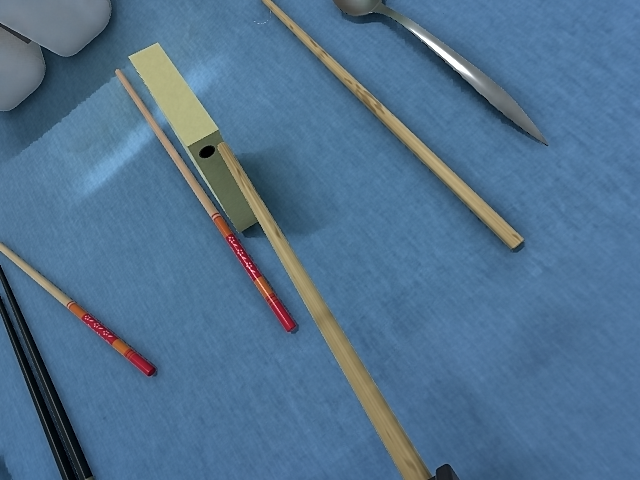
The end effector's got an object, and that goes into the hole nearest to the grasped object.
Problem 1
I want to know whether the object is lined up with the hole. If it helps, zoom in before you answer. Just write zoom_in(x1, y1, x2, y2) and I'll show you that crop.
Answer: zoom_in(160, 70, 300, 210)
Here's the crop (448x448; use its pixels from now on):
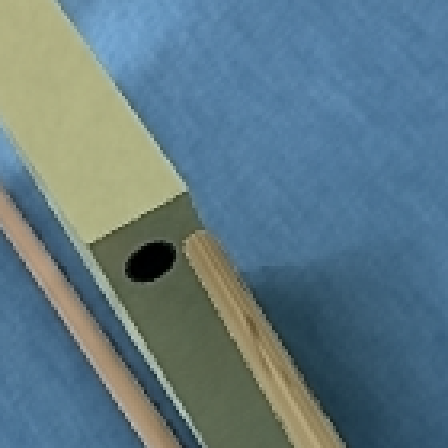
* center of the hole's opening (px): (151, 262)
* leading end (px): (197, 240)
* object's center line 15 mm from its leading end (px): (253, 334)
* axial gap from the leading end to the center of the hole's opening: 8 mm
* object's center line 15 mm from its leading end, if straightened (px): (261, 331)
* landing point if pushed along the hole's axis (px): (166, 194)
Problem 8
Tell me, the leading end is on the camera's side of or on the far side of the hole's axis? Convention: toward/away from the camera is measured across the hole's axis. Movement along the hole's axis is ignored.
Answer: camera's side
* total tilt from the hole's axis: 4°
